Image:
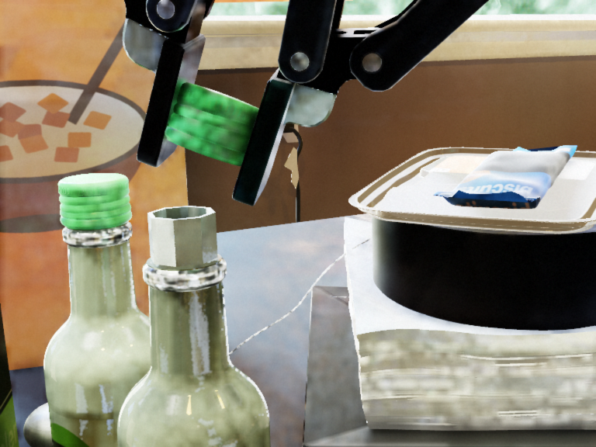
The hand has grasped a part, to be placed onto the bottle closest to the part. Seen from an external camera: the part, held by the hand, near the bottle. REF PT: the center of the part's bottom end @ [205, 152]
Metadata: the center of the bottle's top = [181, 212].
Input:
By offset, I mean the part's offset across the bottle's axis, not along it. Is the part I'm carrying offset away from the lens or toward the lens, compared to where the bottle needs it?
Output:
It's offset toward the lens.
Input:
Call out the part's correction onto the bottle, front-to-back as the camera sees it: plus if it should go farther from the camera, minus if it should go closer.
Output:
+6.5 mm
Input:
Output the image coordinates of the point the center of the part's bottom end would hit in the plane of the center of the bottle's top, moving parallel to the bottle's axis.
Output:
[208, 215]
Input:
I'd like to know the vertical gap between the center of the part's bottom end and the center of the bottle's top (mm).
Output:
18.5
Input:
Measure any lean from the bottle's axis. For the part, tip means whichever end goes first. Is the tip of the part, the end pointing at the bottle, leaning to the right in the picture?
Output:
No
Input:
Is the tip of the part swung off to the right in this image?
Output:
No.
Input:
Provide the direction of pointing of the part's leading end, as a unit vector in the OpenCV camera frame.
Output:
[-0.34, 0.93, 0.10]
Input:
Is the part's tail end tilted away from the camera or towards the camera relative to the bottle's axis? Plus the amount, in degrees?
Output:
3 deg away
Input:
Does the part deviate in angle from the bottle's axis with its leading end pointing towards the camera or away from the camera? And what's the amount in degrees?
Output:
3 deg towards
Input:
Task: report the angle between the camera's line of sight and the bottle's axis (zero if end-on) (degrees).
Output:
78
